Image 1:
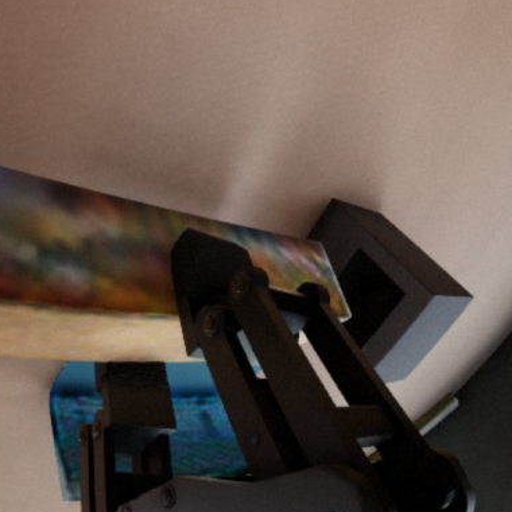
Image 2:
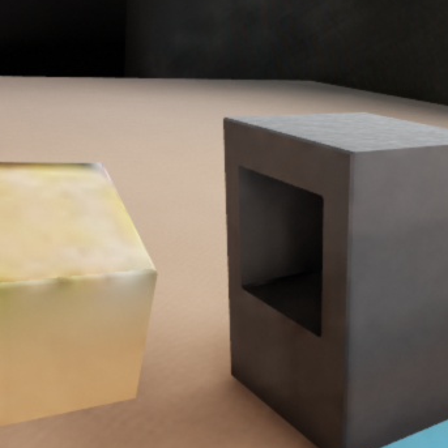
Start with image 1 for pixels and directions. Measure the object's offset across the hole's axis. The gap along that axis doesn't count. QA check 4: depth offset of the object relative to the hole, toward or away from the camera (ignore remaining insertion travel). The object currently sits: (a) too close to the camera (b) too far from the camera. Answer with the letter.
b
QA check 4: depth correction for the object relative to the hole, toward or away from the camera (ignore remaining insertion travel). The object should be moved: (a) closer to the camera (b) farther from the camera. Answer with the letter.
a
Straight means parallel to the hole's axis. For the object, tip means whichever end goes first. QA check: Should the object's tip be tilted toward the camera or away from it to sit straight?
The tip should be tilted 5° toward the camera.
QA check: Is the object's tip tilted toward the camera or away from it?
The tip is tilted 5° away from the camera.
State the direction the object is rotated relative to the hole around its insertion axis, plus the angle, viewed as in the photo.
clockwise, 21°
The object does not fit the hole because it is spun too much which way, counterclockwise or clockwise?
clockwise
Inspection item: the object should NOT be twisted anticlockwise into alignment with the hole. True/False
False
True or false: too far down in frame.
True
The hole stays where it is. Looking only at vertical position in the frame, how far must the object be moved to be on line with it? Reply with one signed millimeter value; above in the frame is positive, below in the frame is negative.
+1 mm
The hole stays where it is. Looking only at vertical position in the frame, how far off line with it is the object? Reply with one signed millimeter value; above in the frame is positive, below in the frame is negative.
-1 mm
